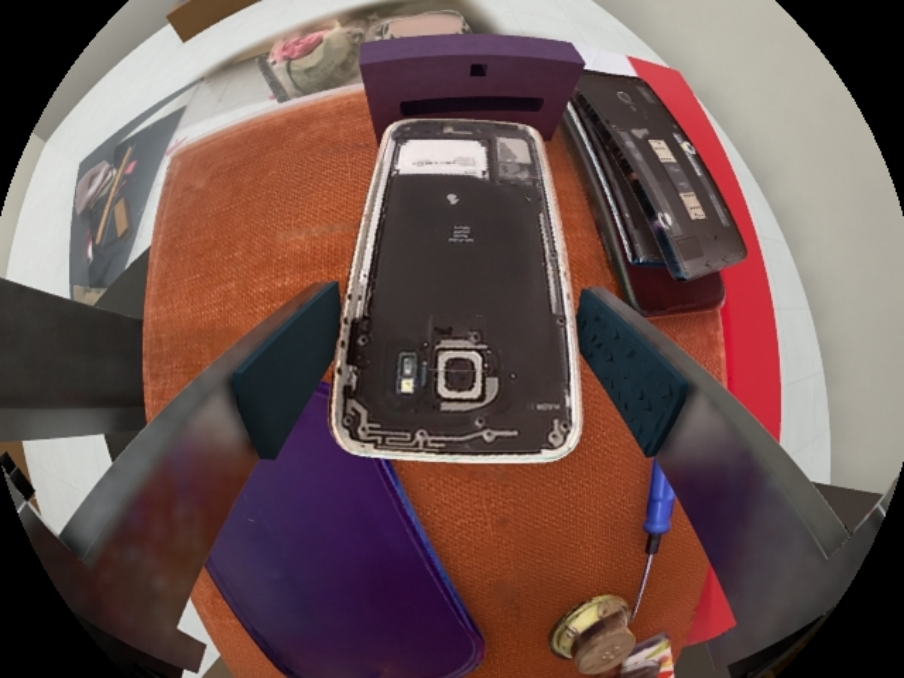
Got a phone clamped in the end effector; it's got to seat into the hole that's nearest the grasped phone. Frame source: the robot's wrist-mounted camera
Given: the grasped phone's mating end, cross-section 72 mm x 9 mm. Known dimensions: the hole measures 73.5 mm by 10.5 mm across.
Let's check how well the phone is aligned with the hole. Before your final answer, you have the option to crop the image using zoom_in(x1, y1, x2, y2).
zoom_in(160, 40, 680, 560)
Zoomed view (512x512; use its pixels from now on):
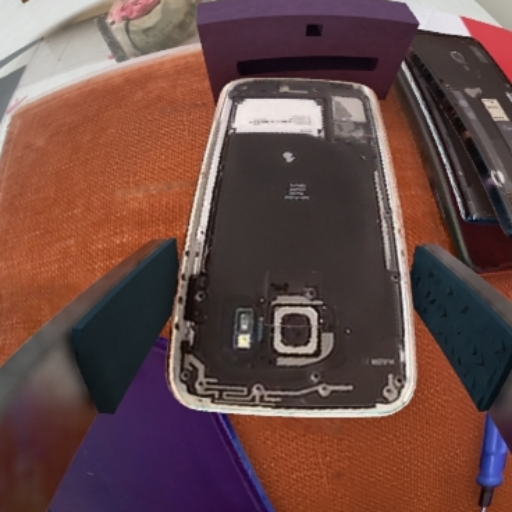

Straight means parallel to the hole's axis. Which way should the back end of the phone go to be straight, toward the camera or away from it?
Away from the camera, by 14°.

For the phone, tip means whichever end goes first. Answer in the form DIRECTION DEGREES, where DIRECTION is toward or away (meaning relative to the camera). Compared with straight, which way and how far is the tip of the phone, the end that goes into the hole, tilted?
away 14

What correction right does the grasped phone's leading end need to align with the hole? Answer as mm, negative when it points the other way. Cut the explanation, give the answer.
7.6

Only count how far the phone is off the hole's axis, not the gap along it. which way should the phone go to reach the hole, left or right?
right

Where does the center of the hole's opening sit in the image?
[309, 63]

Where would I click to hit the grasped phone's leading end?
[299, 84]

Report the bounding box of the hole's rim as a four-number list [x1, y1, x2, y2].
[236, 57, 379, 76]

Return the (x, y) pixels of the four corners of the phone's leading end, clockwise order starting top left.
[235, 77], [363, 82], [360, 97], [237, 91]

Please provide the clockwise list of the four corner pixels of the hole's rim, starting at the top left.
[236, 61], [379, 57], [374, 71], [237, 76]

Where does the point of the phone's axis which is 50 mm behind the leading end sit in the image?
[298, 155]

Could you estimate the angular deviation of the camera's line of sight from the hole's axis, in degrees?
43°

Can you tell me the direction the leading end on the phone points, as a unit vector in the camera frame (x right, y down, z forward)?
[0.03, -0.95, 0.32]

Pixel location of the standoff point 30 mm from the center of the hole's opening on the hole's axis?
[321, 103]

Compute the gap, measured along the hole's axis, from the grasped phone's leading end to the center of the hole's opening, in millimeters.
16.0 mm

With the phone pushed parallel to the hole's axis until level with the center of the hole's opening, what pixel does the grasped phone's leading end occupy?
[294, 64]

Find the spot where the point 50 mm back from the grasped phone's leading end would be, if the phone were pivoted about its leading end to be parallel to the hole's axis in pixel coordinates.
[319, 169]
